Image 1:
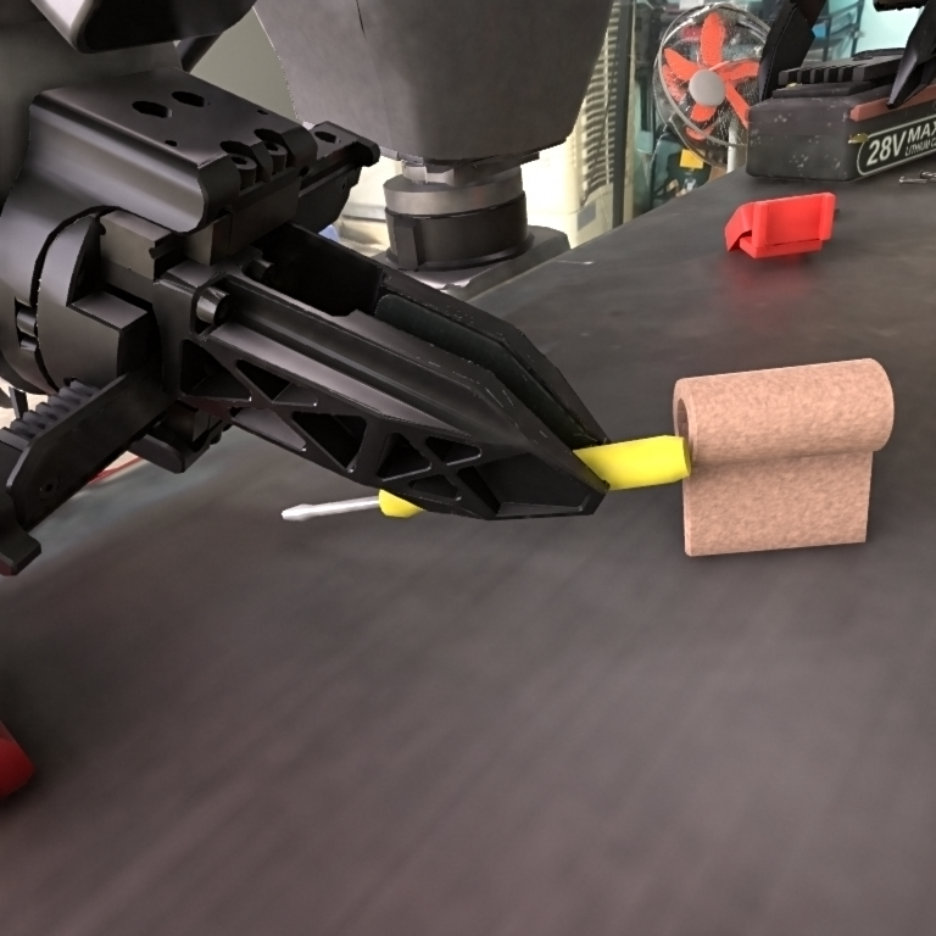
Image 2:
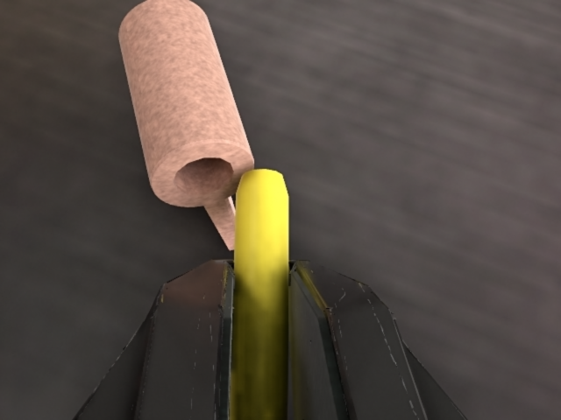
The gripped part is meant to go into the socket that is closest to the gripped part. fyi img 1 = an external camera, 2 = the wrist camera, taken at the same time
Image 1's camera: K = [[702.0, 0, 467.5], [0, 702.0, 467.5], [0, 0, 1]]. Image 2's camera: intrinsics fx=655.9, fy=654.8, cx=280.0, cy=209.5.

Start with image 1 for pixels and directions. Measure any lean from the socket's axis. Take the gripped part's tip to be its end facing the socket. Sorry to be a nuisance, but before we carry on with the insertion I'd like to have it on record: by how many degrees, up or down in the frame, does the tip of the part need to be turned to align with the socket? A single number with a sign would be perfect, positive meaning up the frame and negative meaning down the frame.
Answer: -3°

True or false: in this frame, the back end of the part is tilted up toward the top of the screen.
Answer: False

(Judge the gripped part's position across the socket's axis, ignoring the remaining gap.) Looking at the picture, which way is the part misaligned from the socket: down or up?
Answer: Down

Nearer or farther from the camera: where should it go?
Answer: farther

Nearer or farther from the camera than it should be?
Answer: nearer

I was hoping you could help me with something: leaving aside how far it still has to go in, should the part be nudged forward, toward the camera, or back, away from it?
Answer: back

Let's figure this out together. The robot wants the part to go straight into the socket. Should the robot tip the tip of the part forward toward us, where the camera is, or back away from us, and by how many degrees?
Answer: Back away from us, 20 degrees.

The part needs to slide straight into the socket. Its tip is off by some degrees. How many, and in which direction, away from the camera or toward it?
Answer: 20 degrees, toward the camera.
